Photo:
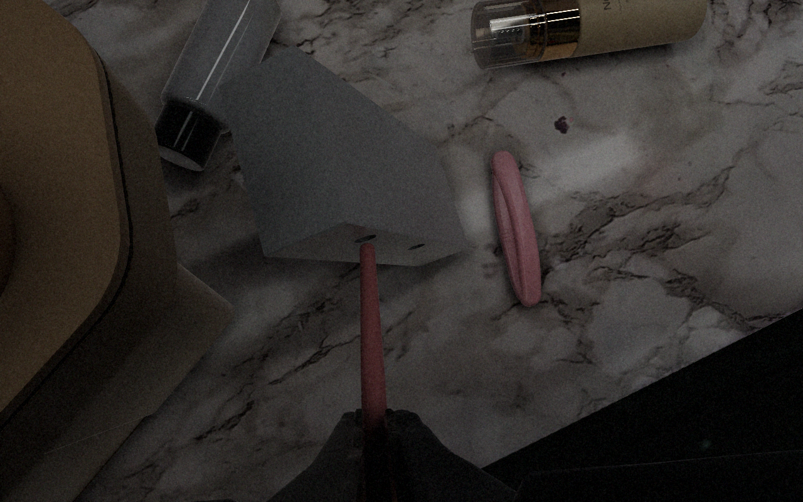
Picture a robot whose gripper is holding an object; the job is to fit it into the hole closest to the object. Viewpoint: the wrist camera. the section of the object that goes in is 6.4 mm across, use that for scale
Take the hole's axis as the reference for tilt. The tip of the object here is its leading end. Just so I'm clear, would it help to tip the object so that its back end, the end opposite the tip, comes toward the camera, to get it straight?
No
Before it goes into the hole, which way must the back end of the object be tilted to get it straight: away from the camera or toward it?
The back end must be tilted 22° away from the camera.
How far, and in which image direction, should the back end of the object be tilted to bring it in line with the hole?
12° to the right
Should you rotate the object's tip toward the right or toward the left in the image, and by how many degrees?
Toward the left, 12°
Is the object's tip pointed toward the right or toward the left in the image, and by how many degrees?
Toward the right, 12°
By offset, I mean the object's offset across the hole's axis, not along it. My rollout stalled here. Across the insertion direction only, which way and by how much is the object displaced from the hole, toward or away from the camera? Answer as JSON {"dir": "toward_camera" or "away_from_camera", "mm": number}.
{"dir": "toward_camera", "mm": 3}
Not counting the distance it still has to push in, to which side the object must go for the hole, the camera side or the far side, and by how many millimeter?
To the far side, 3 mm.
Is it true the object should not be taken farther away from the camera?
No
